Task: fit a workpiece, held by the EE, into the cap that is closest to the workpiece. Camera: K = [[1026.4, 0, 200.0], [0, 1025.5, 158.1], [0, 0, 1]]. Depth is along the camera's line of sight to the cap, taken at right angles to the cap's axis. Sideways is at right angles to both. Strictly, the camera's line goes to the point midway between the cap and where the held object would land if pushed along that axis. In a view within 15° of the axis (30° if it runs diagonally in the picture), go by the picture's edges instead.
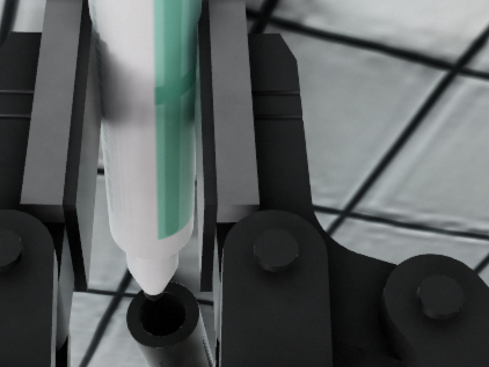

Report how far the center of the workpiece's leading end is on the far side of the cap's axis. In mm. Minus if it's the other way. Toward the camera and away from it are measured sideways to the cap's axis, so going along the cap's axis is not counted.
0

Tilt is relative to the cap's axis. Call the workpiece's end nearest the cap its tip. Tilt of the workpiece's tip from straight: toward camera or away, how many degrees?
Away, 4°

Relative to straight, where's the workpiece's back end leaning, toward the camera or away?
It's leaning toward the camera.

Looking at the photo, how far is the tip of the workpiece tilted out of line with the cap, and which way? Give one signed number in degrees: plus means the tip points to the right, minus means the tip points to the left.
-9°

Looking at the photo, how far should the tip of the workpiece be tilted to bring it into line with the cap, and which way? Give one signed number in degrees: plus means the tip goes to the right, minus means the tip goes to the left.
9°
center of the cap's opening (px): (162,313)
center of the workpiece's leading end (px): (153,291)
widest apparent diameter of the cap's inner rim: 48 px
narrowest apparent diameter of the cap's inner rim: 42 px
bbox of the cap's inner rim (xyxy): [138, 292, 186, 335]
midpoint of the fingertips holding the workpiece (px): (146,72)
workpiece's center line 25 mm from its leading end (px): (151,230)
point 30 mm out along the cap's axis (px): (134,242)
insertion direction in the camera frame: [0.15, 0.57, 0.81]
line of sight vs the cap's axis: 29°
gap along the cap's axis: 10 mm
